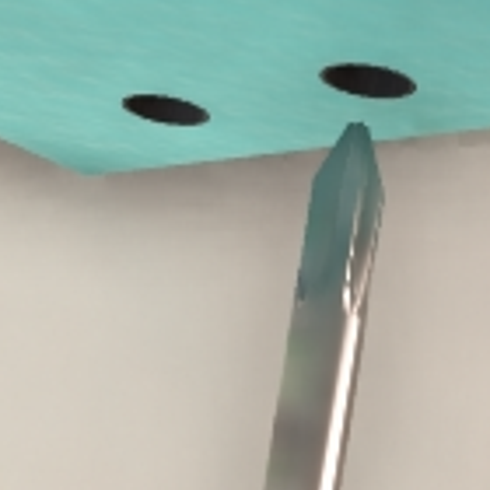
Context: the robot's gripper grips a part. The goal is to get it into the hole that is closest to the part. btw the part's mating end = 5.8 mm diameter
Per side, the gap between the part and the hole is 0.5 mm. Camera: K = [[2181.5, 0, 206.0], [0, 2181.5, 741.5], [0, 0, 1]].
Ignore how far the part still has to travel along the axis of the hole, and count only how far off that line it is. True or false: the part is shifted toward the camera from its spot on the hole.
True

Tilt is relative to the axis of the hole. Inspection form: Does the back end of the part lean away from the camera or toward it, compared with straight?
The back end leans 5° toward the camera.
